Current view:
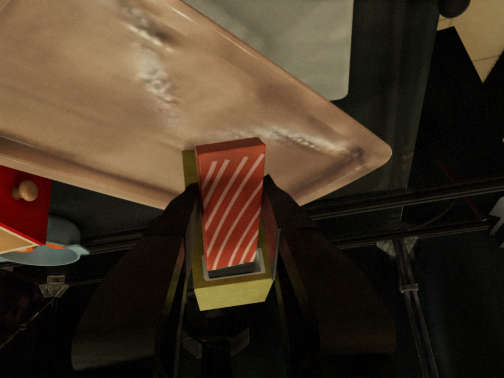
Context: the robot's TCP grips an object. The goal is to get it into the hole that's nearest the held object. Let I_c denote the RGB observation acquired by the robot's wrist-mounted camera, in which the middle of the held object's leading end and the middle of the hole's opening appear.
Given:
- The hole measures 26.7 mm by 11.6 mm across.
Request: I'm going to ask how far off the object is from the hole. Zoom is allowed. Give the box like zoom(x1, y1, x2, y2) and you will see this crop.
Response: zoom(150, 140, 320, 310)
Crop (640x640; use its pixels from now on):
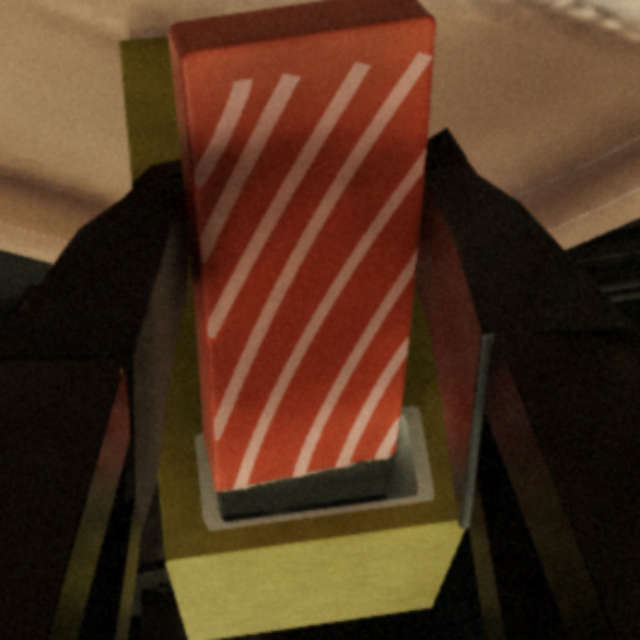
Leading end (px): (299, 448)
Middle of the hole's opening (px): (314, 467)
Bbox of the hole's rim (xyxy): [210, 413, 419, 523]
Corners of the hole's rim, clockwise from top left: (210, 438), (405, 413), (419, 495), (219, 523)
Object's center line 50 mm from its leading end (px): (300, 209)
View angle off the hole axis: 17°
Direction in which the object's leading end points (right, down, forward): [-0.05, 0.65, 0.76]
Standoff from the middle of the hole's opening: 3.1 mm
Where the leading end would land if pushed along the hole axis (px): (299, 455)
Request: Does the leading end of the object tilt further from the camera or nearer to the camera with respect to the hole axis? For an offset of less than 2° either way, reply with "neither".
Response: Nearer
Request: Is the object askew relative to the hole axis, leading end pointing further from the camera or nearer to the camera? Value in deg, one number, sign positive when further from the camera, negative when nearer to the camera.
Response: -13
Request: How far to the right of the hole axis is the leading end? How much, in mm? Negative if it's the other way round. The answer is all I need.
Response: -2.1
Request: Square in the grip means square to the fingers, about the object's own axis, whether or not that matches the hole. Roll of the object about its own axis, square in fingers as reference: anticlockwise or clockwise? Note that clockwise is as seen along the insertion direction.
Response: Anticlockwise
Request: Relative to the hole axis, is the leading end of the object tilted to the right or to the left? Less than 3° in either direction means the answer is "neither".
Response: neither
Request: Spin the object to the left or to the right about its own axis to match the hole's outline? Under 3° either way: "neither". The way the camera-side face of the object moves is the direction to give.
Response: Left
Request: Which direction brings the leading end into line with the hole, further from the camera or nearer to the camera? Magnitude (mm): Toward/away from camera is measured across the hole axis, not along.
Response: Nearer, 1.5 mm
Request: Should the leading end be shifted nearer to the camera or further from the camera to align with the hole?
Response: Nearer
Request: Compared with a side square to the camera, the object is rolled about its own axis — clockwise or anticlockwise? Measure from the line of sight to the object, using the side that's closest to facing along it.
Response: Anticlockwise
